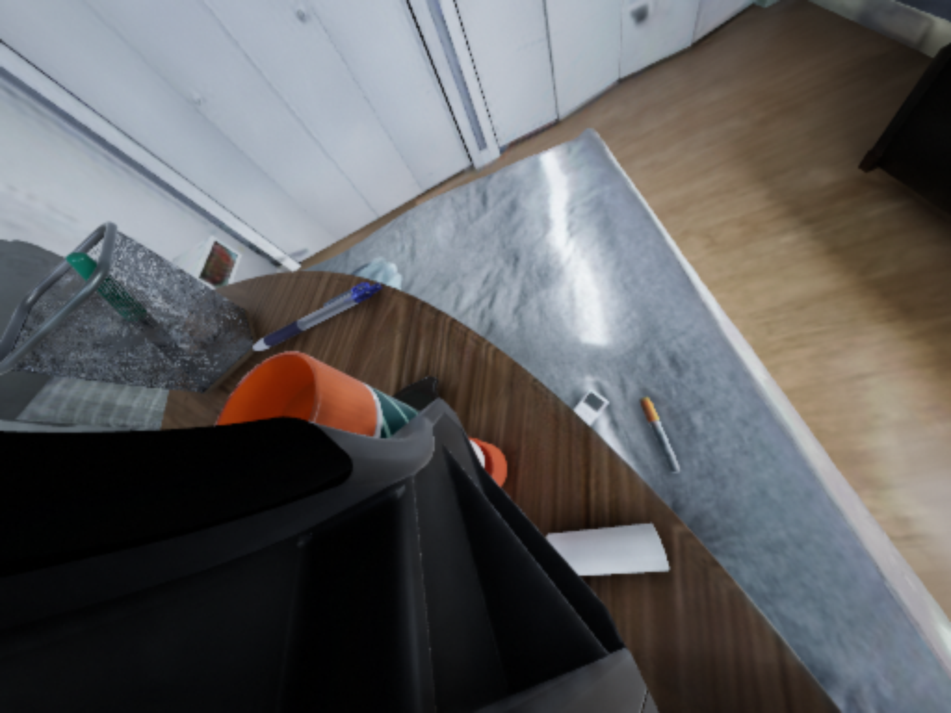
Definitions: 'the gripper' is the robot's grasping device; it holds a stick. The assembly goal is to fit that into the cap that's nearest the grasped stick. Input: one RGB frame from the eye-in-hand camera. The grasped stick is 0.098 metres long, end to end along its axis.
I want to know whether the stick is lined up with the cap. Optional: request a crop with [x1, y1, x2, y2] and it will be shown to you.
[380, 350, 570, 540]
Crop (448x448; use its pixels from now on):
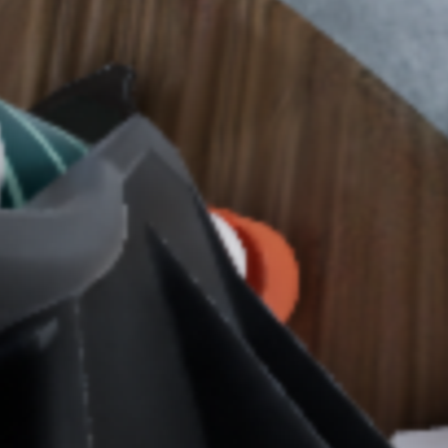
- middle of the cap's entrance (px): [204, 275]
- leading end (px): [190, 270]
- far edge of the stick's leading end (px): [138, 264]
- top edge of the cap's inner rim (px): [211, 213]
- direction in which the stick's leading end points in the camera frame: [0.34, 0.41, 0.84]
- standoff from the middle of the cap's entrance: 2 mm
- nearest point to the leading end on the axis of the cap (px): [201, 275]
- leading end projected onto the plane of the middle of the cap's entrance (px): [193, 270]
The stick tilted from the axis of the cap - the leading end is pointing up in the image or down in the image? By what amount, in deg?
2.8° down
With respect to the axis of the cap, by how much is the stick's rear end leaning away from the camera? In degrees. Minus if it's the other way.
-1.0
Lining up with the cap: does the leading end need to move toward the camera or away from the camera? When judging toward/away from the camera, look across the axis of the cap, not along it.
toward
